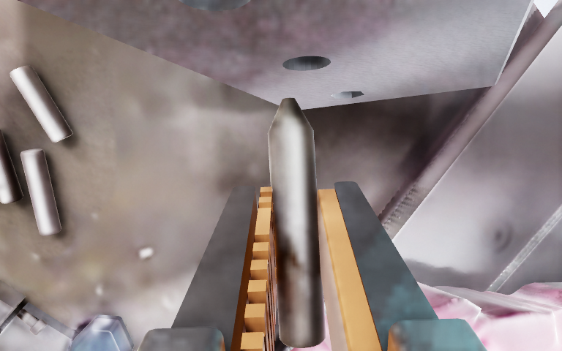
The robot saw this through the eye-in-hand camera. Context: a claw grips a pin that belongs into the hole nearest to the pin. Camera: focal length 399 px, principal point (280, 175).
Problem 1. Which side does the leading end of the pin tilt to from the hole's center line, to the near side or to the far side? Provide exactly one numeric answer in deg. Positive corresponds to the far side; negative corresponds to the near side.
1
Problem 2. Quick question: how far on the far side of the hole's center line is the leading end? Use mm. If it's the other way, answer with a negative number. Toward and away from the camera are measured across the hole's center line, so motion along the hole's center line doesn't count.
-2.4
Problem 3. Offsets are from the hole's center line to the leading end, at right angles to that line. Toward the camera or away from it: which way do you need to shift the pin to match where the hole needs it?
Away
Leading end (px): (288, 99)
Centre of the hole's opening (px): (306, 63)
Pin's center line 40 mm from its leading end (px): (301, 319)
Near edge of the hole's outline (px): (306, 56)
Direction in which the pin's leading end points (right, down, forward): [-0.06, -1.00, 0.03]
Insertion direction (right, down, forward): [-0.04, -1.00, 0.02]
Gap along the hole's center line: 7.0 mm
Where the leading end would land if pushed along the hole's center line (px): (286, 61)
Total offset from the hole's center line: 4.3 mm
